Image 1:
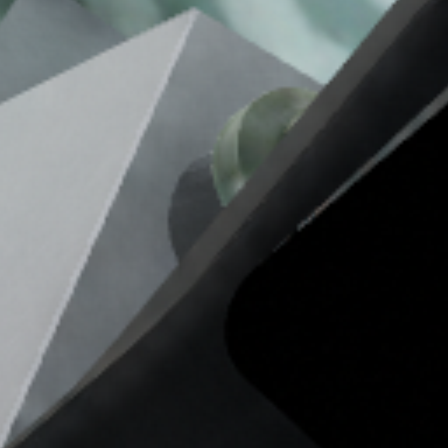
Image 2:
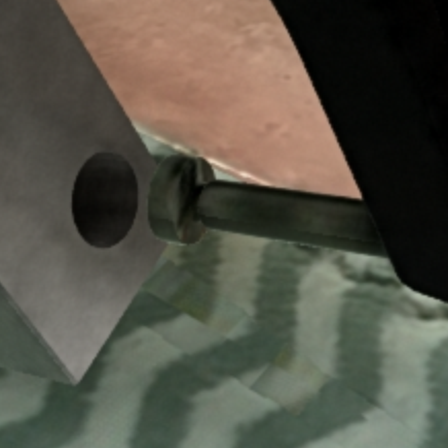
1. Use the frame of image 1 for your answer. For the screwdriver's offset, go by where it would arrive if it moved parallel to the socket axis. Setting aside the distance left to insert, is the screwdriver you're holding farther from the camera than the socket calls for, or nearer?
Nearer

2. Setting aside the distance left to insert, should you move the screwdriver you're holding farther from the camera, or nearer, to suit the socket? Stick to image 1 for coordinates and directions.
Farther

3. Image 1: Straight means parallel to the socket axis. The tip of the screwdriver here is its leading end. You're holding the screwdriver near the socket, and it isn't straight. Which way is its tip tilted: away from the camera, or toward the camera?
toward

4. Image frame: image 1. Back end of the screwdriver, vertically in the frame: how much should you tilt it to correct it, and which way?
9°, down

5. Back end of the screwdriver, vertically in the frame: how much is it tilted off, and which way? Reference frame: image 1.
9°, up

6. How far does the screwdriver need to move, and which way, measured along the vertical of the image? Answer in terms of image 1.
2.4 mm toward the bottom
